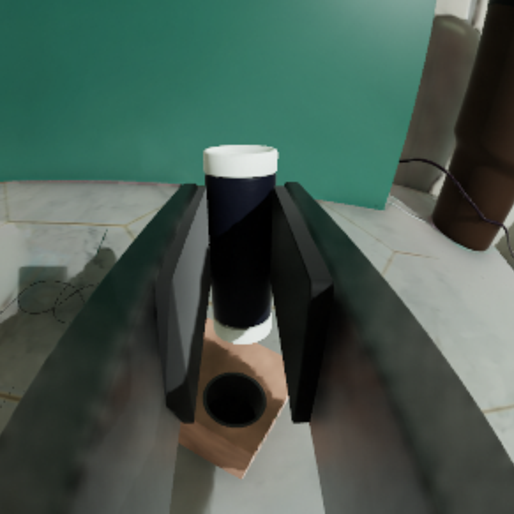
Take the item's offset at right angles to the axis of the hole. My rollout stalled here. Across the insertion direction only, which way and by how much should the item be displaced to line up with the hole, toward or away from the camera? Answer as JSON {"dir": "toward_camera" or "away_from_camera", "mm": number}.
{"dir": "toward_camera", "mm": 14}
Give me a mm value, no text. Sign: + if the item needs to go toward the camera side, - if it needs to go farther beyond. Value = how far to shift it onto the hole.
14
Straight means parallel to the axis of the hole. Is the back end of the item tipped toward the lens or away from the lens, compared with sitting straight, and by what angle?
Away from the lens, 10.6°
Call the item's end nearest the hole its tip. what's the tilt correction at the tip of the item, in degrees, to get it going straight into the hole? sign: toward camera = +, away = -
-10.6°
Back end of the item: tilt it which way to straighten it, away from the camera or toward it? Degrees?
Toward the camera, 10.6°
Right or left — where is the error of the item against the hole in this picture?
Left
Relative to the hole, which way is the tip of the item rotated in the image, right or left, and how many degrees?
Right, 9.3 degrees
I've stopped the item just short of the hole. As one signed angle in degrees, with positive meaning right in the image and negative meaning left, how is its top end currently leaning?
-9.3°
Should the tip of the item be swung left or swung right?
It should be swung left.
